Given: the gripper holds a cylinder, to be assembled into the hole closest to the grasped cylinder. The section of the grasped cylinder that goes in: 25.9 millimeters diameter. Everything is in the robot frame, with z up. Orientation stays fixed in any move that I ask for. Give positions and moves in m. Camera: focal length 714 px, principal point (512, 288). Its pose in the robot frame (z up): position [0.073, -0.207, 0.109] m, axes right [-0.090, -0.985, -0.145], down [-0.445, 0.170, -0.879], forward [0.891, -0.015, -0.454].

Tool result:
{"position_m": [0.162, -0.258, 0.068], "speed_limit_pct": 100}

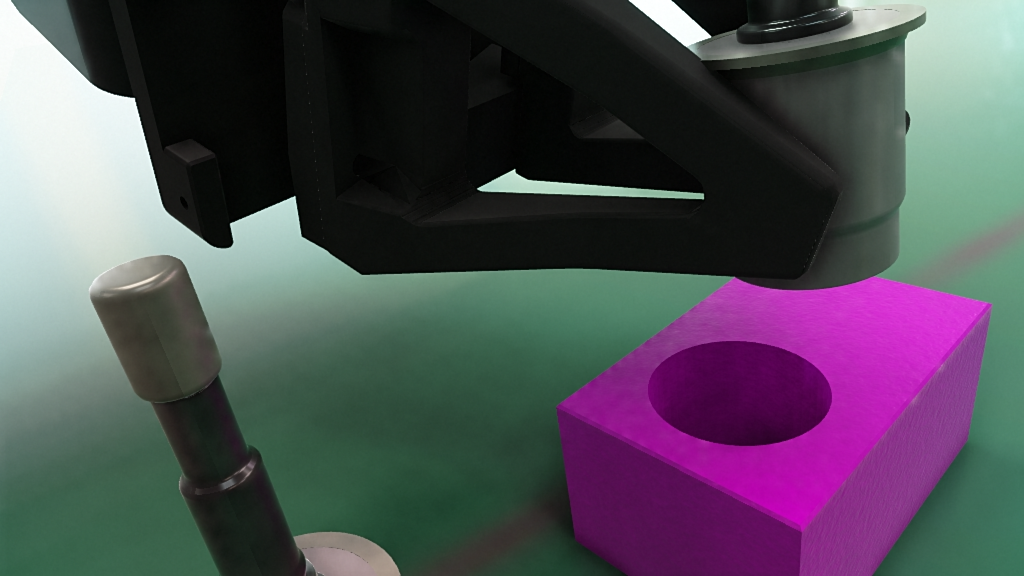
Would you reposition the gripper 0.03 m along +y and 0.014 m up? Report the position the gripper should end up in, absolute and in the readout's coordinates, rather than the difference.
[0.162, -0.228, 0.082]
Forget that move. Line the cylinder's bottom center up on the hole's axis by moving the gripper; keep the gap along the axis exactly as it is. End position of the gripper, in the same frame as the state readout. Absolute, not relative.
[0.165, -0.248, 0.068]
